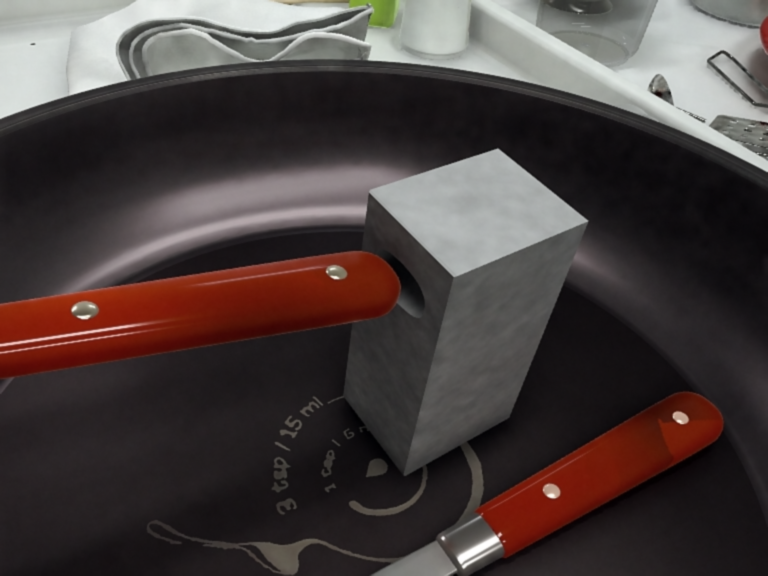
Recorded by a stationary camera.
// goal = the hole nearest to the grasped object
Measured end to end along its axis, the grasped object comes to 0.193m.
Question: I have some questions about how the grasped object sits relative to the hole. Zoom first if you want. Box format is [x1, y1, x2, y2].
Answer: [80, 100, 530, 550]
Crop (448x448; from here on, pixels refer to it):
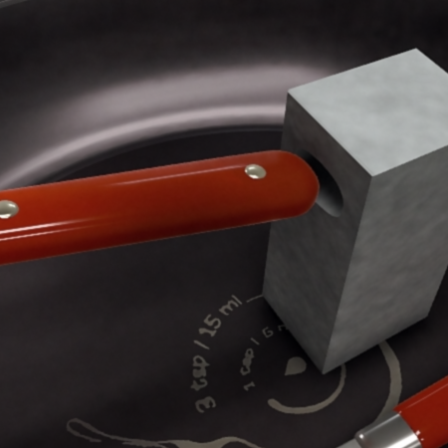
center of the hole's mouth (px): x=317, y=182
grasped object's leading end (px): x=313, y=177
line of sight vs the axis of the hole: 61°
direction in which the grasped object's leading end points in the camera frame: [0.86, -0.16, 0.49]
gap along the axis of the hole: 2.6 mm
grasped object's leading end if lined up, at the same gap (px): x=308, y=185
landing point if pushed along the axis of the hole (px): x=322, y=174
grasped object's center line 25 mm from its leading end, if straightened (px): x=217, y=216
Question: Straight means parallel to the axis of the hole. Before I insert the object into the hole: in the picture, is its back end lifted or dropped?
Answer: Lifted
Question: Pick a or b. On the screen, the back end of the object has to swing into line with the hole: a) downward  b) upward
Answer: a
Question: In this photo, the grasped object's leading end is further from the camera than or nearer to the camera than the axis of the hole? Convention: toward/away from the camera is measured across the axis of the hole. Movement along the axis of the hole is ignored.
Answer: nearer
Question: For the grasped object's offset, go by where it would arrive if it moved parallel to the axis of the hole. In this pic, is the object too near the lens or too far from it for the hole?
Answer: Too near
